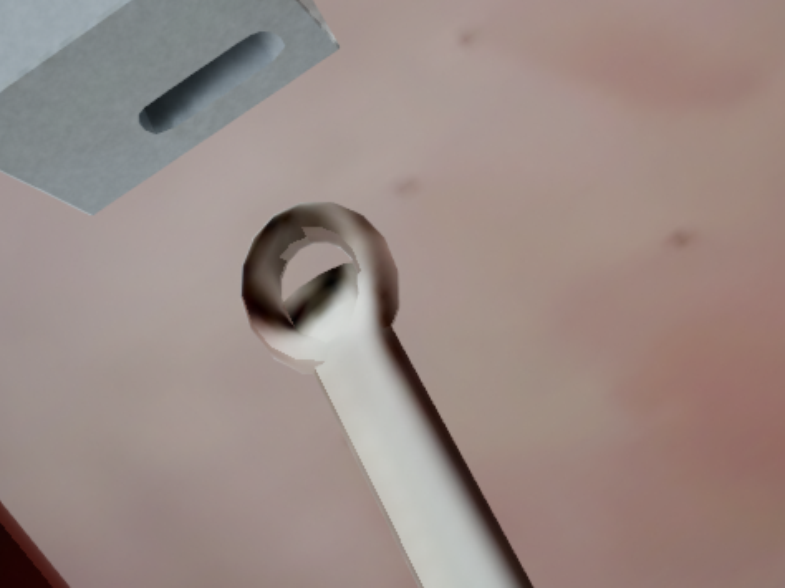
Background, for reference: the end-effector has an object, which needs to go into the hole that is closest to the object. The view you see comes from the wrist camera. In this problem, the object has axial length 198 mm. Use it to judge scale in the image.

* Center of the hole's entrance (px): [210, 83]
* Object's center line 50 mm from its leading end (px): [417, 482]
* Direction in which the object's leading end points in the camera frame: [-0.46, -0.78, 0.43]
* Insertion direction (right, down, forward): [-0.45, -0.78, 0.43]
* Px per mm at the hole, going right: 5.7
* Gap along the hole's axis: 28 mm
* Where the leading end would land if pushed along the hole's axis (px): [216, 90]
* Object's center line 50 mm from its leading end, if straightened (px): [414, 483]
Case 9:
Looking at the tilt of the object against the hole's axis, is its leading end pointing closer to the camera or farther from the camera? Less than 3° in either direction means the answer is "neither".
neither
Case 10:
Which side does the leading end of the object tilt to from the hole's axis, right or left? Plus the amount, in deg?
0°
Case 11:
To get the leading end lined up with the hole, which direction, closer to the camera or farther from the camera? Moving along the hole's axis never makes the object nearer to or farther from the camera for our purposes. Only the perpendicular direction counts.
Closer
